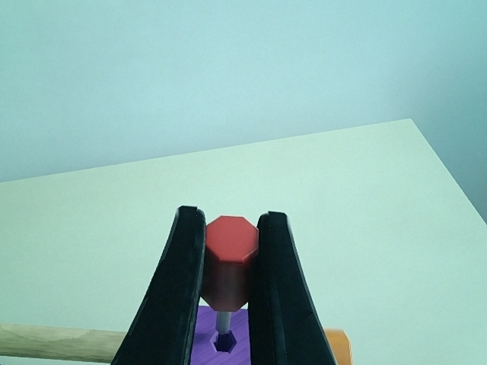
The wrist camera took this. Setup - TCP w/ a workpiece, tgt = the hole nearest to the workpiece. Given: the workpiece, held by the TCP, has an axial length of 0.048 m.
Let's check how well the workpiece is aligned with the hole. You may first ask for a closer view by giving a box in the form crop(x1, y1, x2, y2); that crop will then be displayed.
crop(180, 255, 290, 365)
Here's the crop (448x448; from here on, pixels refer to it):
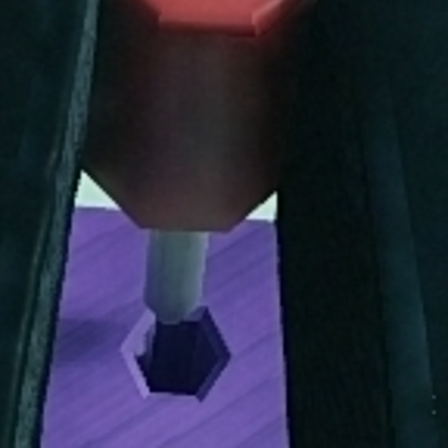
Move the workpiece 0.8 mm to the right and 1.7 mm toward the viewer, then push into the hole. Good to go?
Not yet. Swing the workpiece's top 4° toward the viewer, pivoting on its leading end. Then make that move, and guide it straight in.
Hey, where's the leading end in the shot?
(170, 311)
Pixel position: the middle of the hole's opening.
(175, 351)
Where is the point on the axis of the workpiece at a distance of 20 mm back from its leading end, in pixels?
(184, 176)
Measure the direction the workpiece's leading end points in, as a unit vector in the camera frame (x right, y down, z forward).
[-0.08, 0.67, 0.73]
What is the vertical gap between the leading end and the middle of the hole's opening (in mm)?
3.1 mm
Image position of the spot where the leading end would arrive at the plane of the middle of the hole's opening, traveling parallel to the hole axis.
(167, 327)
